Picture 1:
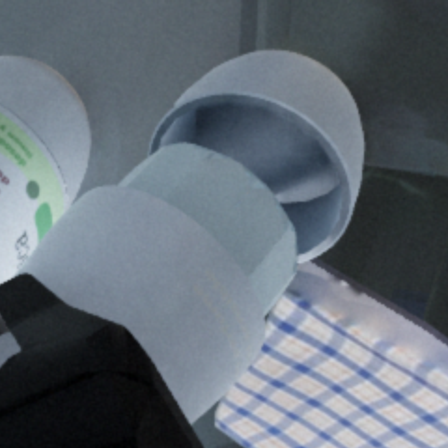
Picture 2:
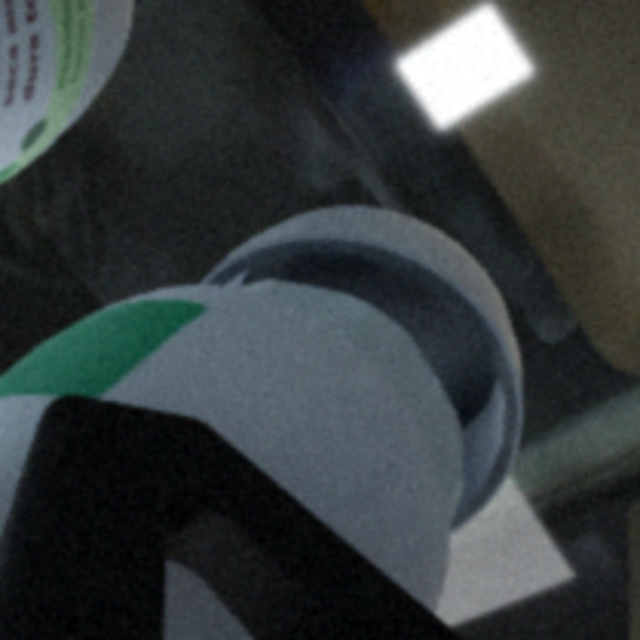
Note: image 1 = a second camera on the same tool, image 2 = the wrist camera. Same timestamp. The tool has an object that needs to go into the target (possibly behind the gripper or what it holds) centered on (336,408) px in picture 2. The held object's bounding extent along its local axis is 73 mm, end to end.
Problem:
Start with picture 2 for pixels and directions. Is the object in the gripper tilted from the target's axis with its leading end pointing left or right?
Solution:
Right
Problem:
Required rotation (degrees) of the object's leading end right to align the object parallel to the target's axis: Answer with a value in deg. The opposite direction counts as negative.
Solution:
-12.0
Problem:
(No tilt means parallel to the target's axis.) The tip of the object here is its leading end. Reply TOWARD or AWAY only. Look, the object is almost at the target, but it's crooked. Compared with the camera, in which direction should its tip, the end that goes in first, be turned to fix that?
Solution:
TOWARD
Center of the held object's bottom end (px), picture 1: x=216, y=224
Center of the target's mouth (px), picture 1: x=244, y=188
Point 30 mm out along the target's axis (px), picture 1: x=198, y=272
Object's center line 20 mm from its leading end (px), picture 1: x=167, y=278
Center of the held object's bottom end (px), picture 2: x=299, y=445
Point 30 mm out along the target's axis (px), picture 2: x=283, y=529
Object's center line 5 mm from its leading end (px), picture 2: x=283, y=459
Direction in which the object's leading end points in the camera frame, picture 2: [0.46, -0.23, 0.86]
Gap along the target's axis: 13 mm
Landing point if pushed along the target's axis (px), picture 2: x=320, y=399
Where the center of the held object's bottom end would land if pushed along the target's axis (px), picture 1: x=235, y=190
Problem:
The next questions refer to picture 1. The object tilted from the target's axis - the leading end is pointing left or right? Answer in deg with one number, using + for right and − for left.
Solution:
10.5
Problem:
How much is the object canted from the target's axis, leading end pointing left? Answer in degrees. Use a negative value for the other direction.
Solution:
-10.5
